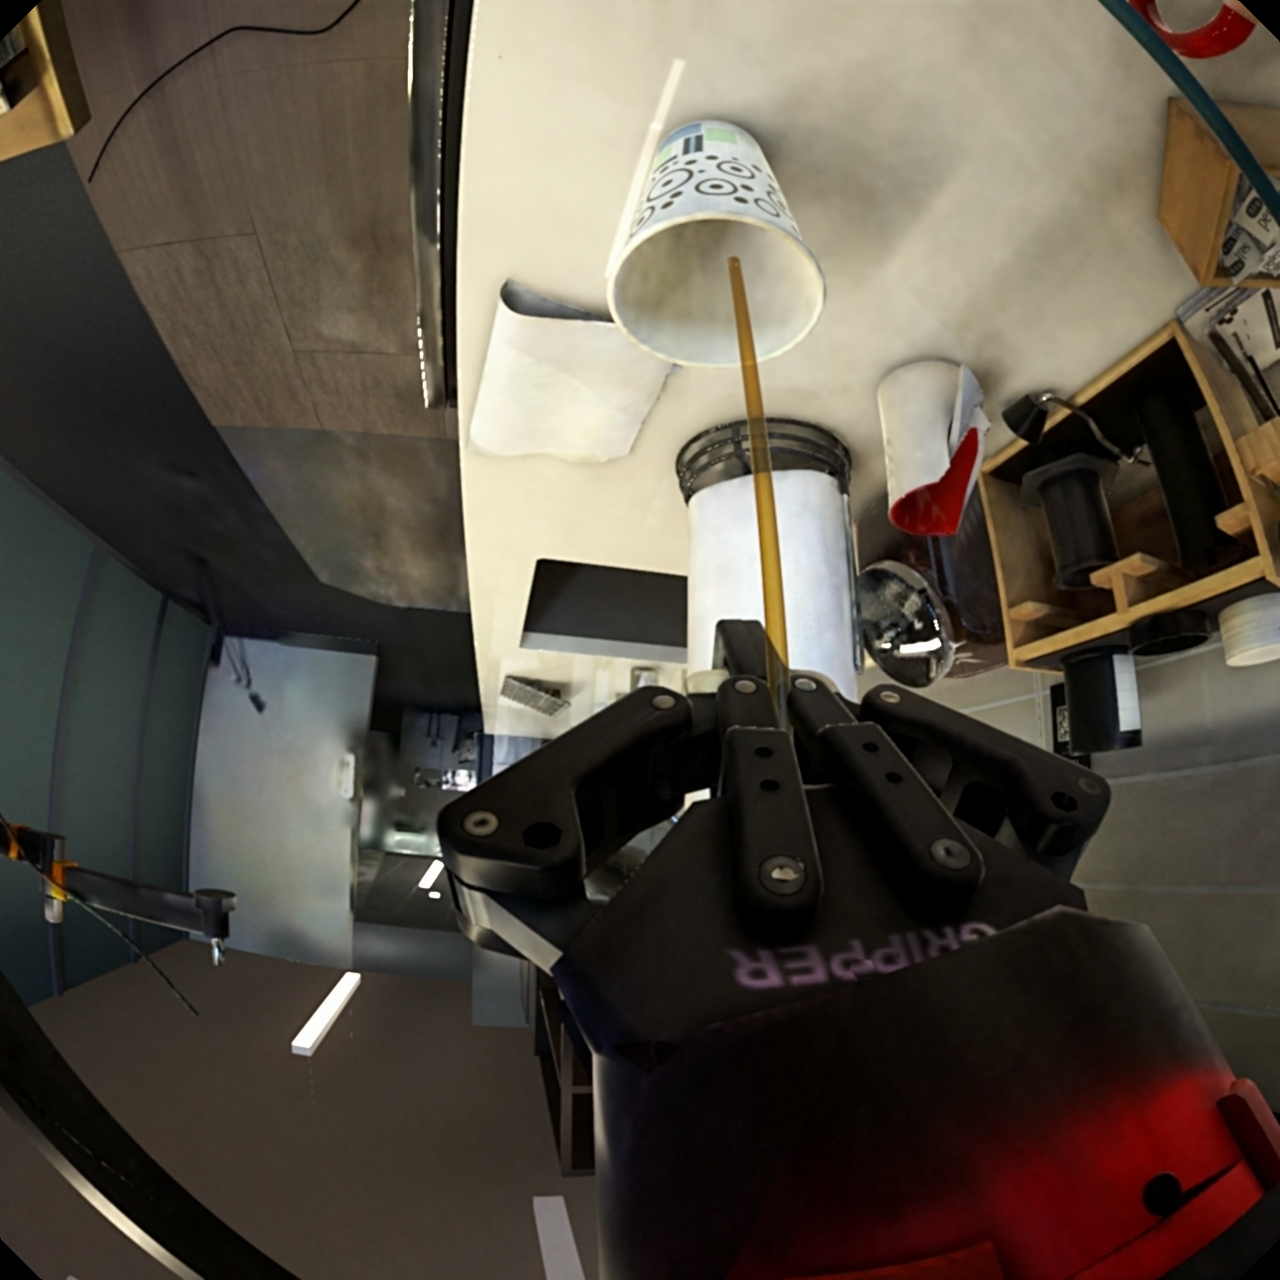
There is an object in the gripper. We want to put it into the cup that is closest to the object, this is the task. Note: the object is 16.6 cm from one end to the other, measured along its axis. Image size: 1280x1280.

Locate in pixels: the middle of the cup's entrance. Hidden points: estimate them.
x=717, y=300
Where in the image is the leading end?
x=733, y=260
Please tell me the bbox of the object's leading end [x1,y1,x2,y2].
[726, 255, 740, 265]
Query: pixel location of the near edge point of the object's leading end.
x=733, y=255
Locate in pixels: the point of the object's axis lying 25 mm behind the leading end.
x=740, y=303
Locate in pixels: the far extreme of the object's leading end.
x=733, y=266
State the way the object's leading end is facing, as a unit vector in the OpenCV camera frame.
[0.01, -0.94, 0.34]
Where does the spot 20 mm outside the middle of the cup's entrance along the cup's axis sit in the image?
x=719, y=334
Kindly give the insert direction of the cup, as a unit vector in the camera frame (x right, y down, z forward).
[0.04, -0.97, 0.26]
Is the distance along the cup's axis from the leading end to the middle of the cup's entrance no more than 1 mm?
No
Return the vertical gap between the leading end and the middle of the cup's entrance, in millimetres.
16.5
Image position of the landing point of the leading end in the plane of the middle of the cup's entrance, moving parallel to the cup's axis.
x=731, y=233
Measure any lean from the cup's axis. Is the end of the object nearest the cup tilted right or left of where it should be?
left
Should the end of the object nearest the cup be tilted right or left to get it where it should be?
right
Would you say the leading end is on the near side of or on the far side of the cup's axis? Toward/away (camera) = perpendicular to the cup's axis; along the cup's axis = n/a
Near side
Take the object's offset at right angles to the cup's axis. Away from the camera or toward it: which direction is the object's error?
Toward the camera.
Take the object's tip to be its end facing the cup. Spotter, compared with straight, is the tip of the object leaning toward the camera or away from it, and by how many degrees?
Away from the camera, 4°
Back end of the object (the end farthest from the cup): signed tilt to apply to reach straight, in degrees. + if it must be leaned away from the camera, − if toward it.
4°
